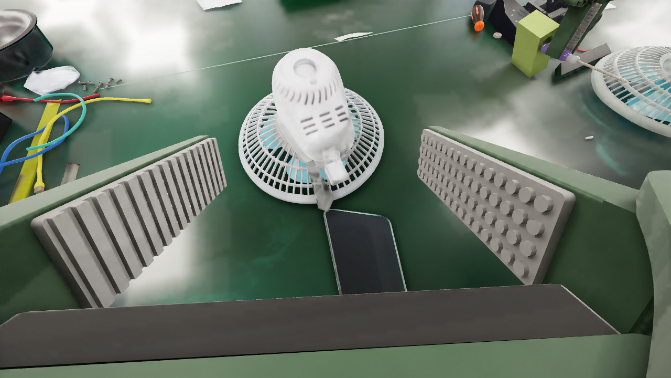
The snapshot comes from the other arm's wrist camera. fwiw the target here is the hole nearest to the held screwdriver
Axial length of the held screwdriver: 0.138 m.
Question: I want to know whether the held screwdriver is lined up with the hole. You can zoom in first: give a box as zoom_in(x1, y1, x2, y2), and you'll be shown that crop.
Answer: zoom_in(500, 0, 600, 100)
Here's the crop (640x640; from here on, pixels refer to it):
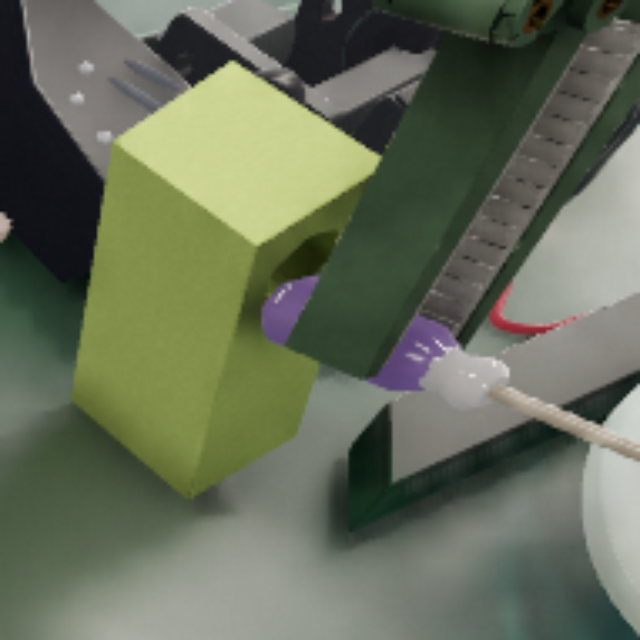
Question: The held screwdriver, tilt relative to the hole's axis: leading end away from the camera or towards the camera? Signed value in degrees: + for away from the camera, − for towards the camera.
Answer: +4.9
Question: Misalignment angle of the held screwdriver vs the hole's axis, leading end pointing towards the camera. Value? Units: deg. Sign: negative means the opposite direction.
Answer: -4.9
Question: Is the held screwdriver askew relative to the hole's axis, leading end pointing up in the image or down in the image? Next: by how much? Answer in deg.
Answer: Down, 8.9°
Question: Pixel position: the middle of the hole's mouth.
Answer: (301, 264)
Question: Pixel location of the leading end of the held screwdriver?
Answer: (279, 301)
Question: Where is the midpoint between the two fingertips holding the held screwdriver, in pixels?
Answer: (379, 335)
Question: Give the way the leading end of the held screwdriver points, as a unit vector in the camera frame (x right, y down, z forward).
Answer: [-0.30, -0.72, 0.63]
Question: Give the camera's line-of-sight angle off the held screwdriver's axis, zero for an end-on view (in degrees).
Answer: 56.8°
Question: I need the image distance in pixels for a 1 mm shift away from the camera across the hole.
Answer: 1.9
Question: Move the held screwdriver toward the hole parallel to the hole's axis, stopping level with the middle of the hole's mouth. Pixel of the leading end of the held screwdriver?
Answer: (271, 295)
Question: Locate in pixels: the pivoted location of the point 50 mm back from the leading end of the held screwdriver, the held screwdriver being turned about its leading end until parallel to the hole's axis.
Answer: (423, 407)
